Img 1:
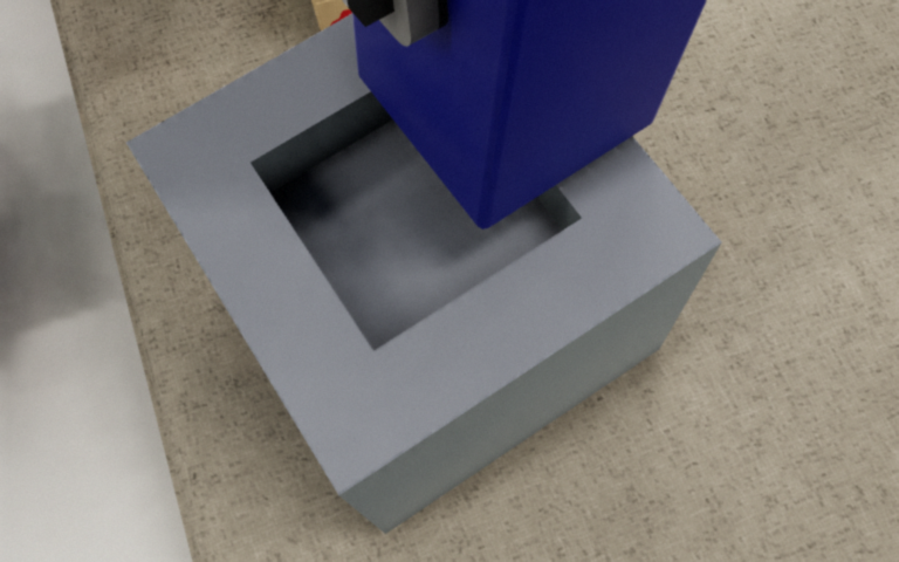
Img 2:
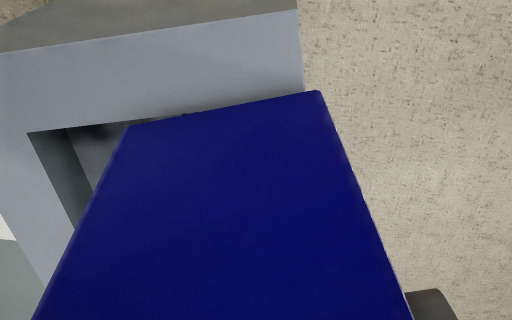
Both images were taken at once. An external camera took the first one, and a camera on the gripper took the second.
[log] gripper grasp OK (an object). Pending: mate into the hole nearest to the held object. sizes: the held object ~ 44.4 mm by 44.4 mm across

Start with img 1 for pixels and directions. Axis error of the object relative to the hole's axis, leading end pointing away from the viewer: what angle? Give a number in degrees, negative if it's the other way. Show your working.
If it were straight, the object would be seen about 31° from end-on
It's seen about 33° from end-on
Its tail end leans 33 - 31 = 2° away from the viewer, so its leading end points toward the viewer
=> -2
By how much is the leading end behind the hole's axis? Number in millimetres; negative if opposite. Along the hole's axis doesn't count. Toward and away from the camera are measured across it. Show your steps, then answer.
Img 1: leading end at (504, 98), hole at (412, 189)
Img 2: leading end at (241, 186), hole at (150, 202)
Let g be the gap along the axis, d the offset away from img 1's camera, and s the offset to the right in img 1
s ≈ 20.3 mm
In img 1 it looks 15.0 mm out along the axis: 0.44 g + 0.89 d - 0.11 s = 15.0
In img 2 it looks -11.6 mm out along the axis: 0.66 g - 0.75 d - 0.06 s = -11.6
Solving: g = 4.0 mm, d = 17.4 mm
=> 17.4
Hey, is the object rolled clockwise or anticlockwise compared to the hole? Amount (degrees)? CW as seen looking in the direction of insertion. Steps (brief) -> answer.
Across its leading end, its midline runs from (416, 151) to (588, 47)
Matched to the hole, that would run from (413, 148) to (591, 50)
So it's rolled about 2° anticlockwise
=> 2° anticlockwise
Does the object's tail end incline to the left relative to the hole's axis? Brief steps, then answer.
Leading end at (504, 98)
20 mm back along its center line: (514, 38)
If it were straight, that would be at (506, 41)
The difference has a component of 8.6 px to the right
At about 5.38 px/mm, that's 8.6 / 5.38 = 1.6 mm
Its tail end leans asin(1.6 / 20) = 5° that way, so its leading end points to the left
=> No
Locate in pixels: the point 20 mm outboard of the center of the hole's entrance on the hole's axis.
(403, 142)
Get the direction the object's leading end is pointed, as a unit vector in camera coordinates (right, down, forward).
[-0.03, 0.37, 0.93]
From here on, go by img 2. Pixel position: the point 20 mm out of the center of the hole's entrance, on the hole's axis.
(126, 256)
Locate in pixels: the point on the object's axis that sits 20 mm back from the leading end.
(241, 243)
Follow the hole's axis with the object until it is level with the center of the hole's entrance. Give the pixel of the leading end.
(242, 177)
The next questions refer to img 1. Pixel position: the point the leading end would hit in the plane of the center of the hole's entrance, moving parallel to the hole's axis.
(504, 107)
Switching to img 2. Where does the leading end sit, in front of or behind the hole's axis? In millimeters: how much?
16.2 mm in front
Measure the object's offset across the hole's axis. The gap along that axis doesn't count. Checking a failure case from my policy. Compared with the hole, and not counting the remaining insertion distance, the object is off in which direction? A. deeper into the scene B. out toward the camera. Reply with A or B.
B
